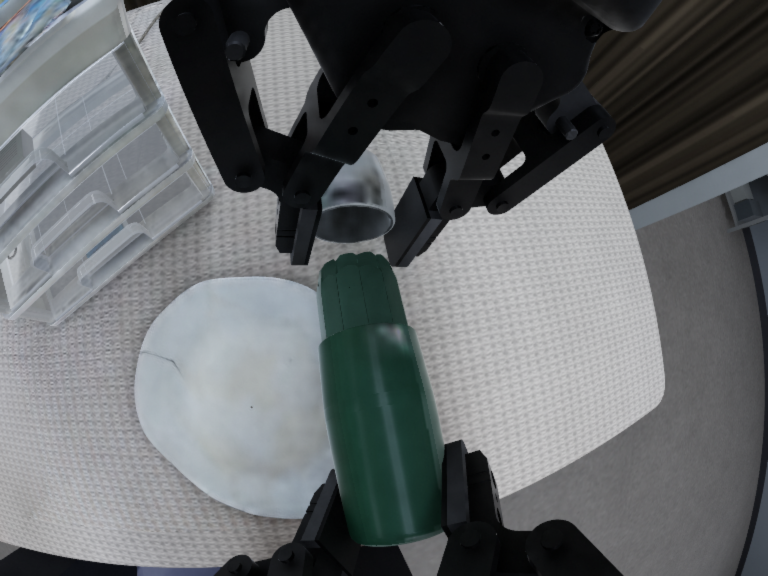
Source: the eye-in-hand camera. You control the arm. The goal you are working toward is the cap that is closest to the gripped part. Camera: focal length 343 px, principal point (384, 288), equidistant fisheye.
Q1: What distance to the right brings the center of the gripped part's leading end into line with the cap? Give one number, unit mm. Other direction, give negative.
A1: -0.3

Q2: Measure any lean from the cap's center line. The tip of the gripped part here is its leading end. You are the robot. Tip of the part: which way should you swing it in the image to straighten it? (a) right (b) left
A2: a

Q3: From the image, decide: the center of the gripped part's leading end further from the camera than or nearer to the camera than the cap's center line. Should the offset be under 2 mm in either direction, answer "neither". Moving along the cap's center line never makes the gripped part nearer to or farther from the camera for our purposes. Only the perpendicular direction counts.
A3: neither

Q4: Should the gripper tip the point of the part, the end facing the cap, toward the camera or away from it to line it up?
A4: Toward the camera

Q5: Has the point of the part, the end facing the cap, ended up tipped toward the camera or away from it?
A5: Away from it
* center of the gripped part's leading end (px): (354, 271)
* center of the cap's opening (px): (350, 225)
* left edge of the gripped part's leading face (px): (318, 277)
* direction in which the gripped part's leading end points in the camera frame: [-0.19, -0.86, 0.47]
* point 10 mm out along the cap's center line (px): (352, 247)
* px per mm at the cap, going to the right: 2.3
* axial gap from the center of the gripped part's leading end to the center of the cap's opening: 21.0 mm
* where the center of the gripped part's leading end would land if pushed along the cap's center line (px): (351, 226)
